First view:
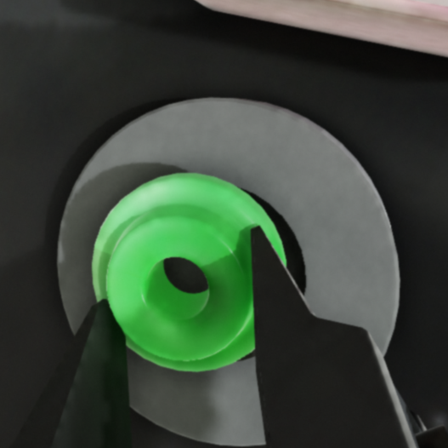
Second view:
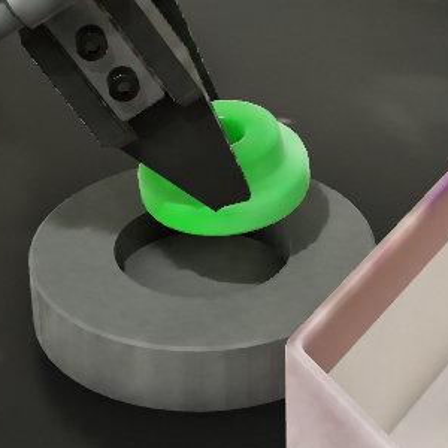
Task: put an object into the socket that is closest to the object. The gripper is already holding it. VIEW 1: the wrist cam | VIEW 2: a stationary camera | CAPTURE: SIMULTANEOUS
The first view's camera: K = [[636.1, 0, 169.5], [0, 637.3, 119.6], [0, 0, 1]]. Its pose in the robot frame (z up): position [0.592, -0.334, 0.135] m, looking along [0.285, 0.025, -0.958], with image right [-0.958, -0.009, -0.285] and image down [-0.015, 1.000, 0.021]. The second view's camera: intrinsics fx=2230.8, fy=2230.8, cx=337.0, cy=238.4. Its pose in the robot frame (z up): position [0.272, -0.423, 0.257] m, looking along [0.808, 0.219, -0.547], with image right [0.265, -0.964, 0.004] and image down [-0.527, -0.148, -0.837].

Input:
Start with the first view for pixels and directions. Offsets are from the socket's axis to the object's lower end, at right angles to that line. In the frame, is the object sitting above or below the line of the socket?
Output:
Above

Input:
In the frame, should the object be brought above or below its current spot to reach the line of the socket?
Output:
Below

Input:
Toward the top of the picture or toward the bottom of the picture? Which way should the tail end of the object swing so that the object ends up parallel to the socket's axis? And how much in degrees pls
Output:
Up, 3°

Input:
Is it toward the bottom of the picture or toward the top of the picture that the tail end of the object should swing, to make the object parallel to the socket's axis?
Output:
Up

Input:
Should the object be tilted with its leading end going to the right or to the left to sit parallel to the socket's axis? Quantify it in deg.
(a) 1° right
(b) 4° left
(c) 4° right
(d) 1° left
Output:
c

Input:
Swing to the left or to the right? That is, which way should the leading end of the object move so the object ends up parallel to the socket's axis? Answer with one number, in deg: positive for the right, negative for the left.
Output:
4

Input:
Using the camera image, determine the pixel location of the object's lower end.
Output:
(191, 265)

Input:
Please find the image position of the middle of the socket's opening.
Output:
(214, 272)

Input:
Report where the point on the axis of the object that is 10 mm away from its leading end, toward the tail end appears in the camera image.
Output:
(179, 284)

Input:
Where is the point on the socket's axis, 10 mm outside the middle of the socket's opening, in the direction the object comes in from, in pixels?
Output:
(202, 286)

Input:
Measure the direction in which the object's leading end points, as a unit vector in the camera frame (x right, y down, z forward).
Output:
[0.22, -0.07, 0.97]

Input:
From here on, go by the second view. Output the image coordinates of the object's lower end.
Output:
(225, 187)

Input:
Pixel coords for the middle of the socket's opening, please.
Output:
(202, 246)

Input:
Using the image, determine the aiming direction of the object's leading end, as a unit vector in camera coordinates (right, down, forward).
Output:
[0.06, 0.80, 0.59]

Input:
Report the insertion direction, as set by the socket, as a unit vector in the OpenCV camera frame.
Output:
[0.00, 0.84, 0.55]

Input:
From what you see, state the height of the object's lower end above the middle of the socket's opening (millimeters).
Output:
14.0 mm

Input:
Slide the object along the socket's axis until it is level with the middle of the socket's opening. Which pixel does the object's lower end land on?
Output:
(227, 247)

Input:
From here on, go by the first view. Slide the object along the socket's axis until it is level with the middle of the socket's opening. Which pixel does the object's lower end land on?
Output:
(209, 248)
